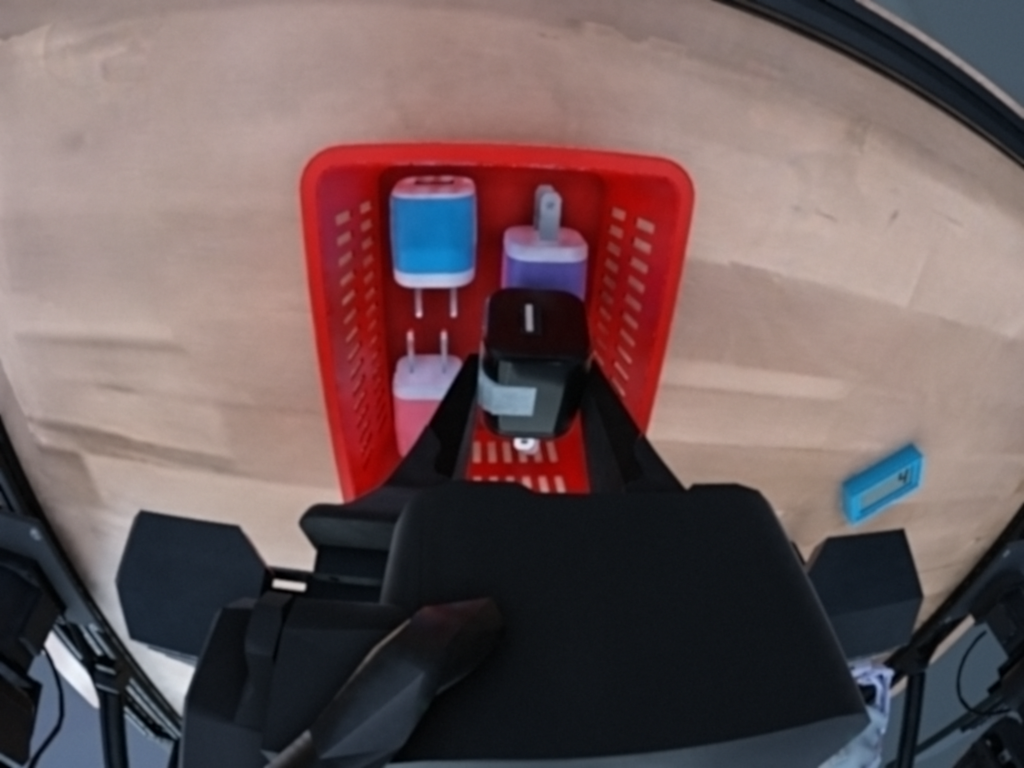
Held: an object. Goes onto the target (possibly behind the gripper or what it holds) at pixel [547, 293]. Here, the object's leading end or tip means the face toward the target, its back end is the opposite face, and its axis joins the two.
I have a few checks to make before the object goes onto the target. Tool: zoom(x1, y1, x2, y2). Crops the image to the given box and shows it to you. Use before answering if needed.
zoom(370, 200, 610, 440)
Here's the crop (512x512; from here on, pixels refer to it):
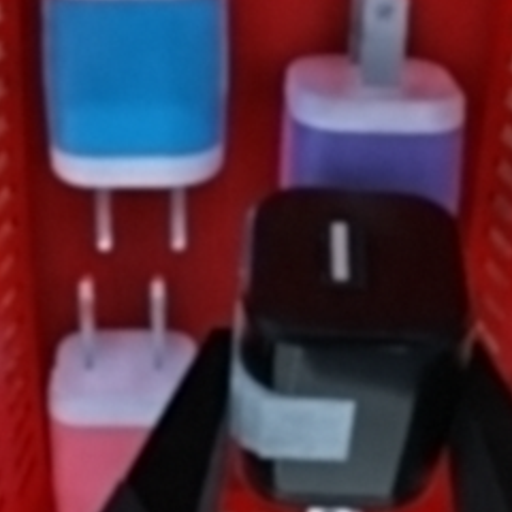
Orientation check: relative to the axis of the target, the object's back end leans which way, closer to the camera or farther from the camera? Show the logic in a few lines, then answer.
Leading end at (343, 276)
30 mm back along its center line: (348, 424)
If it were straight, that would be at (367, 377)
The difference has a component of 45.4 px farther from the camera
At about 6.2 px/mm, that's 45.4 / 6.2 = 7.3 mm
Its back end leans asin(7.3 / 30) = 14° that way, so its leading end points closer to the camera
Answer: Farther
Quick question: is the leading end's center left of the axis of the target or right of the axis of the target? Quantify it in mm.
Left, 8.6 mm
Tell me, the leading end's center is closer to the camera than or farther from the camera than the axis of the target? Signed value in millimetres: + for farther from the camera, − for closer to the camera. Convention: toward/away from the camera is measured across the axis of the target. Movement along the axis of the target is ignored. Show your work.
Leading end at (343, 276), target at (379, 200)
Gap along the axis ≈ 6.5 mm
Pushed straight on, it lands at (339, 258)
Its miss has a component of 44.9 px farther from the camera
Scale that way ≈ 5.71 px/mm
Offset = 44.9 / 5.71 = 7.9 mm
Answer: 7.9
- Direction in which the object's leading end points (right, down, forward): [0.00, -0.75, 0.66]
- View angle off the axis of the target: 24 degrees
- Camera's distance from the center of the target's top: 17.8 cm
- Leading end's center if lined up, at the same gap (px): (384, 216)
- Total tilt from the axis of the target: 17 degrees
